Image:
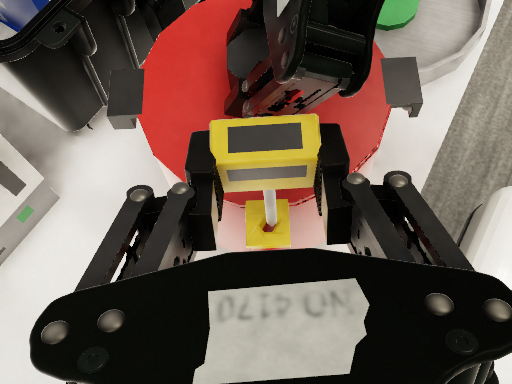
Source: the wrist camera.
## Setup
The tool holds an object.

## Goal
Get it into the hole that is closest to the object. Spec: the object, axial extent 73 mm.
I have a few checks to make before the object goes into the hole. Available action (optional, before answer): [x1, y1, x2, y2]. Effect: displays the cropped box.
[230, 180, 330, 280]
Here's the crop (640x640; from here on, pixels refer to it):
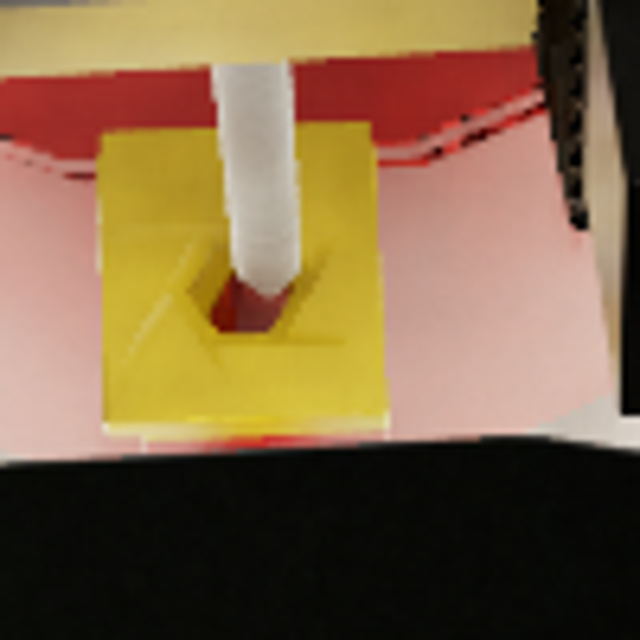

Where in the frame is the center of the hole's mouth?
(240, 283)

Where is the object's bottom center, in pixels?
(269, 285)

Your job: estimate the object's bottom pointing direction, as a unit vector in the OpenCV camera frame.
[0.05, 0.37, 0.93]

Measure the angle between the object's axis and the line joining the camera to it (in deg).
19°

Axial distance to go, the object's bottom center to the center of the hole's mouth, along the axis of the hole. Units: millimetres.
8.5 mm

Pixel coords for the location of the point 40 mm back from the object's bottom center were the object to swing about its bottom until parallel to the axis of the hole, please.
(254, 30)

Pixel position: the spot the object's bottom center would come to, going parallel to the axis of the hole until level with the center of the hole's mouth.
(272, 329)

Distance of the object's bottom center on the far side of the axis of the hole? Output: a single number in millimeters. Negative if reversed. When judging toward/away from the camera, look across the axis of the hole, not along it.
-3.2

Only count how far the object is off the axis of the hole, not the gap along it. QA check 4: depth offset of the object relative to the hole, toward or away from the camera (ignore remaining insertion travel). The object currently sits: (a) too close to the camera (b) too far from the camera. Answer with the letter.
a

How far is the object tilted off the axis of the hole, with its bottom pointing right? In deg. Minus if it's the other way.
0
